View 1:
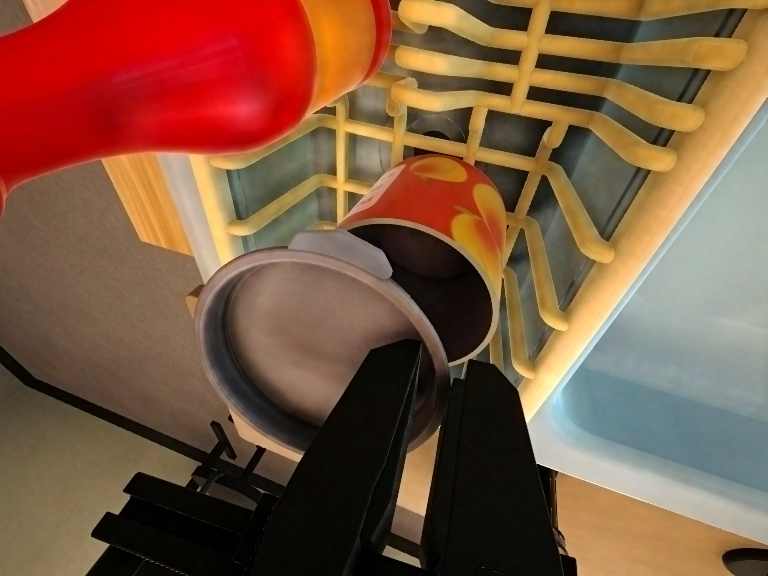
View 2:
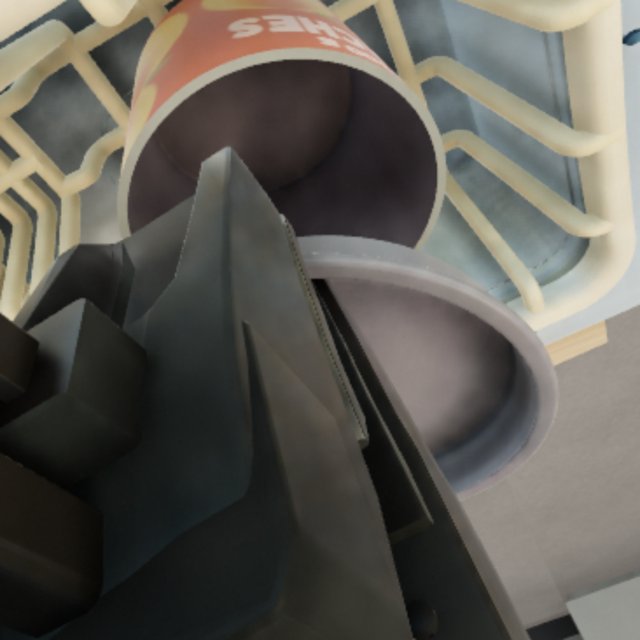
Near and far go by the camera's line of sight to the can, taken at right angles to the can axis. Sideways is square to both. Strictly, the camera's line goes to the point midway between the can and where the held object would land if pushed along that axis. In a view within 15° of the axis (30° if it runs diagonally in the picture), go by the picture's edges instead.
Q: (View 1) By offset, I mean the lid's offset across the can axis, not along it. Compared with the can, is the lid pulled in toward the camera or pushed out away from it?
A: Pulled in
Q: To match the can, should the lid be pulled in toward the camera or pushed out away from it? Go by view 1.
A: Pushed out
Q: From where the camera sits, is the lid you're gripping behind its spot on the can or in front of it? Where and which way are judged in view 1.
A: In front
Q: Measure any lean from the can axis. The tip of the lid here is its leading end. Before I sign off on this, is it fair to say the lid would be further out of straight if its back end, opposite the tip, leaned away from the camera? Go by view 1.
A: No
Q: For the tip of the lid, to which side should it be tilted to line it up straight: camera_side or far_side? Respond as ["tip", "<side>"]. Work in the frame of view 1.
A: ["tip", "camera_side"]
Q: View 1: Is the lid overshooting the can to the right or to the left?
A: left
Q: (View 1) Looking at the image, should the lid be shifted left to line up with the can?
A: No
